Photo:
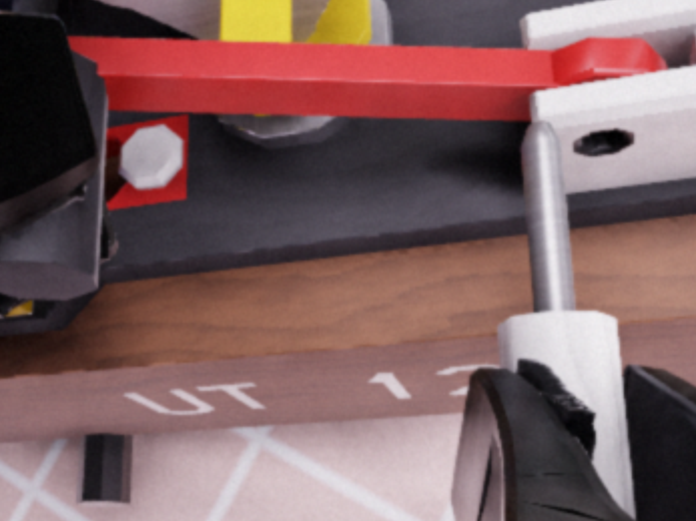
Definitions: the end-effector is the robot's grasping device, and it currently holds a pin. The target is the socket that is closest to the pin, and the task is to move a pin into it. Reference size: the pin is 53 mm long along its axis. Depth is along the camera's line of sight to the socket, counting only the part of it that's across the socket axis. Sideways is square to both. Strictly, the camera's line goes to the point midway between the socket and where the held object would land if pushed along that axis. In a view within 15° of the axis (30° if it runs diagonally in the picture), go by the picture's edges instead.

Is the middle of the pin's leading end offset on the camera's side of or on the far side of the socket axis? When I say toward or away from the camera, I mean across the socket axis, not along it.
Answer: Camera's side

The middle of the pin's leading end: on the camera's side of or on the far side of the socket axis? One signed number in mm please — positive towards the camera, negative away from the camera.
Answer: 11

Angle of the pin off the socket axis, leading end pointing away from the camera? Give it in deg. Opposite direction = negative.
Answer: -6
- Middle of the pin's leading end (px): [539, 123]
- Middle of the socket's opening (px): [603, 142]
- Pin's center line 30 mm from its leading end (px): [558, 351]
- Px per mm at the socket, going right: 7.7
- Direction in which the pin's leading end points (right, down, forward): [0.00, -0.97, 0.24]
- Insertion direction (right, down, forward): [0.00, -0.94, 0.35]
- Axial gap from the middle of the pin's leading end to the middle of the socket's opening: 1 mm
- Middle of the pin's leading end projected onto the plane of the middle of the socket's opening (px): [538, 114]
